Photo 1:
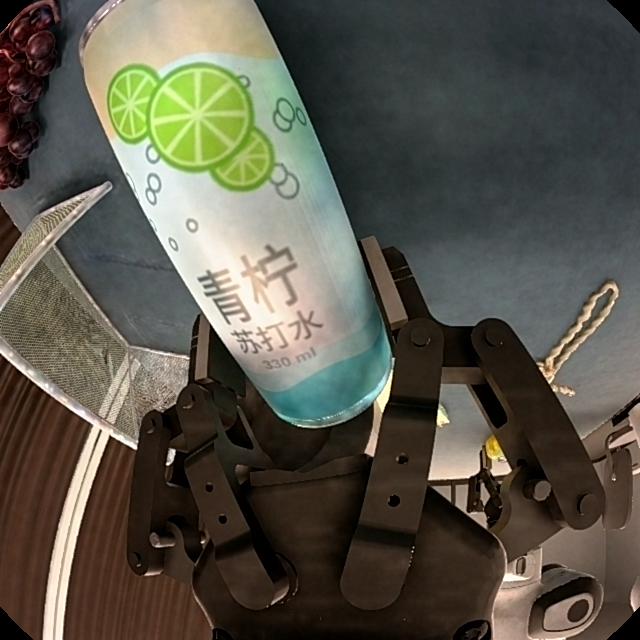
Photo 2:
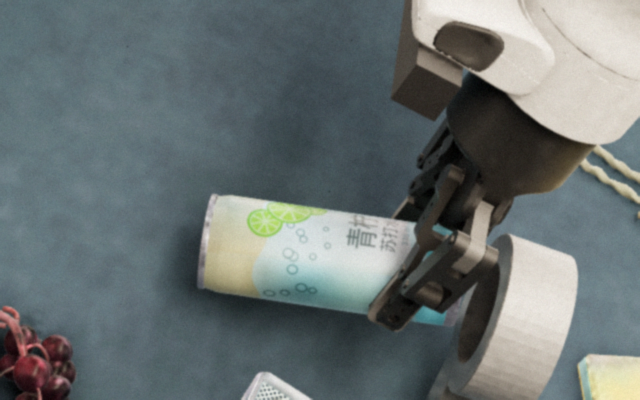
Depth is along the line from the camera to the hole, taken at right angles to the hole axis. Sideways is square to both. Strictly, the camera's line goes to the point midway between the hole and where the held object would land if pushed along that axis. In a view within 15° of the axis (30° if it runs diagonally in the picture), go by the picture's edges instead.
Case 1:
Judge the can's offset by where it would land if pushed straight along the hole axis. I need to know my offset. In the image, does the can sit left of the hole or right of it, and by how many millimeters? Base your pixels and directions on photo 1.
Right of it, 30.2 mm

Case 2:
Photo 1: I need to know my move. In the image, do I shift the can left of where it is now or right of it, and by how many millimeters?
Left of it, 30.2 mm

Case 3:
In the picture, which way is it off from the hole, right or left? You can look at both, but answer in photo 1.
right

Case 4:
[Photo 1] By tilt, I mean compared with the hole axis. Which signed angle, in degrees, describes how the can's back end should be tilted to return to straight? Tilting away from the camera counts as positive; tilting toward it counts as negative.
-12°
